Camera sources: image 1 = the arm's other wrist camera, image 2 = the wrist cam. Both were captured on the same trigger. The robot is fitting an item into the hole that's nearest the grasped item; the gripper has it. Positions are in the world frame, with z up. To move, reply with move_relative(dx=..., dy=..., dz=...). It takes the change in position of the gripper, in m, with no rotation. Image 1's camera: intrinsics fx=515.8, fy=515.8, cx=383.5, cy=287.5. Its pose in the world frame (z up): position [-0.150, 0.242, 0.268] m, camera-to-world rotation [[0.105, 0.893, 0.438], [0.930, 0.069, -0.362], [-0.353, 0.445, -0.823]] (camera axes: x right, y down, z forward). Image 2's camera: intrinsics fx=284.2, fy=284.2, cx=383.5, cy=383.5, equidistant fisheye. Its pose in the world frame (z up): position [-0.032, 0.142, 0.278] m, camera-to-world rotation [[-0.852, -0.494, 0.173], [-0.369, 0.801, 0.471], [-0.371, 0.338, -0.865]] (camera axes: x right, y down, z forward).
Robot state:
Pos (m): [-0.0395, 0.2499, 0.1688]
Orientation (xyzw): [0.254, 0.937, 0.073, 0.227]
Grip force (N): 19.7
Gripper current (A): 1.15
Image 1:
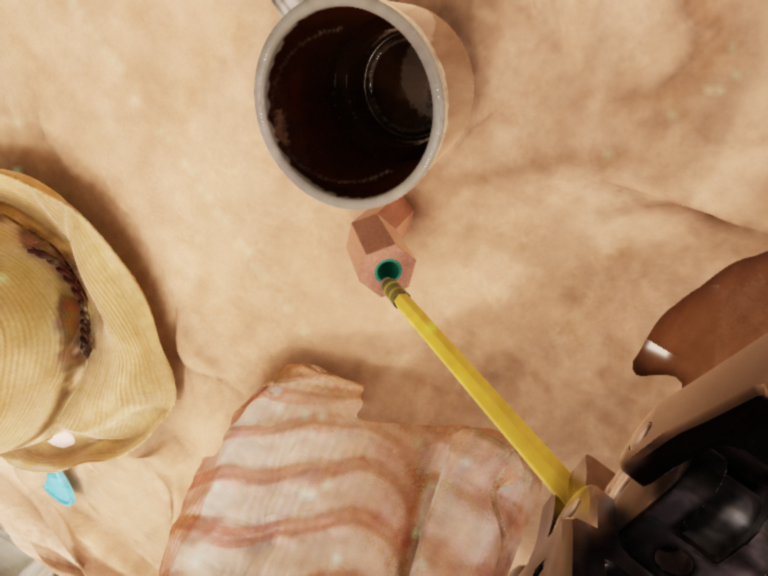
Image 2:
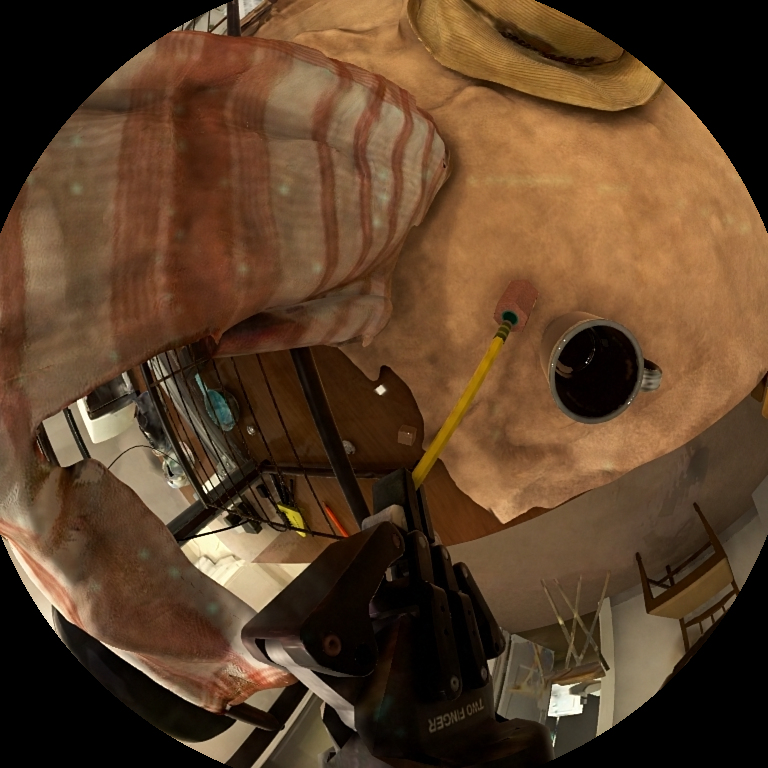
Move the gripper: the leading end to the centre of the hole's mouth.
move_relative(dx=-0.0006, dy=-0.0027, dz=-0.0100)
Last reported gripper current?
1.15 A
